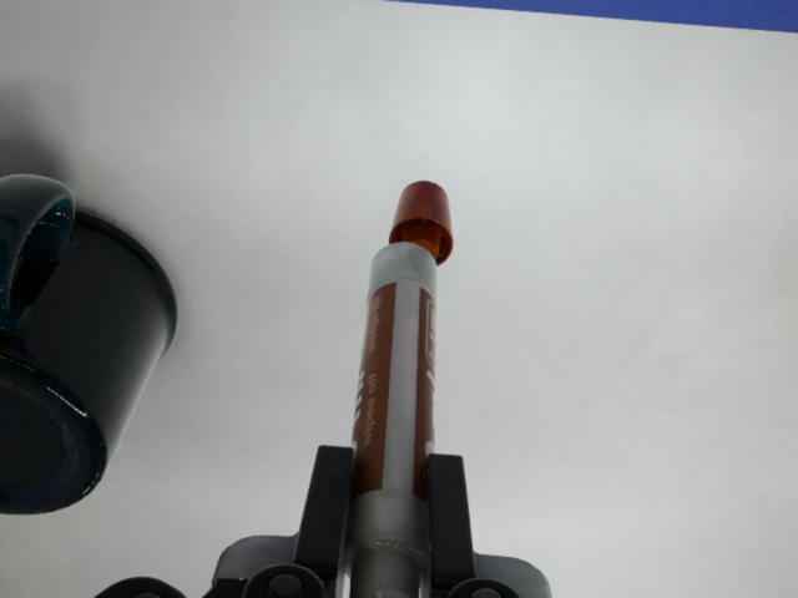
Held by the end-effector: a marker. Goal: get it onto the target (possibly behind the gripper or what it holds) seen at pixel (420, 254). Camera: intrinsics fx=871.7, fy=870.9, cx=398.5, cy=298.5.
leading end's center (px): (403, 269)
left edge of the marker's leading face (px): (370, 267)
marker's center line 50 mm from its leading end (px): (395, 402)
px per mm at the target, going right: 3.6
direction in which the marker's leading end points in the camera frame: [0.04, -0.61, 0.79]
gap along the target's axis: 12.3 mm
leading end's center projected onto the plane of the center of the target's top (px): (405, 243)
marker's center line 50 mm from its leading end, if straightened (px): (393, 401)

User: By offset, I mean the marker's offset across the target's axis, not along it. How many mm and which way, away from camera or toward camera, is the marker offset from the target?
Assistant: 3.3 mm toward the camera.

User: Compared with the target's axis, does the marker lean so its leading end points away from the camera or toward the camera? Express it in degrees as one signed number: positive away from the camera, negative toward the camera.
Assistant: 0

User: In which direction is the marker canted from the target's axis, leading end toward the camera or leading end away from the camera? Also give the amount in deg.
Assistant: 0°

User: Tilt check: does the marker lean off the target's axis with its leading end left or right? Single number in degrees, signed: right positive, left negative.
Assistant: -1

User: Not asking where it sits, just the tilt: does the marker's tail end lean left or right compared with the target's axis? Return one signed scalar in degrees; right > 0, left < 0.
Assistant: 1
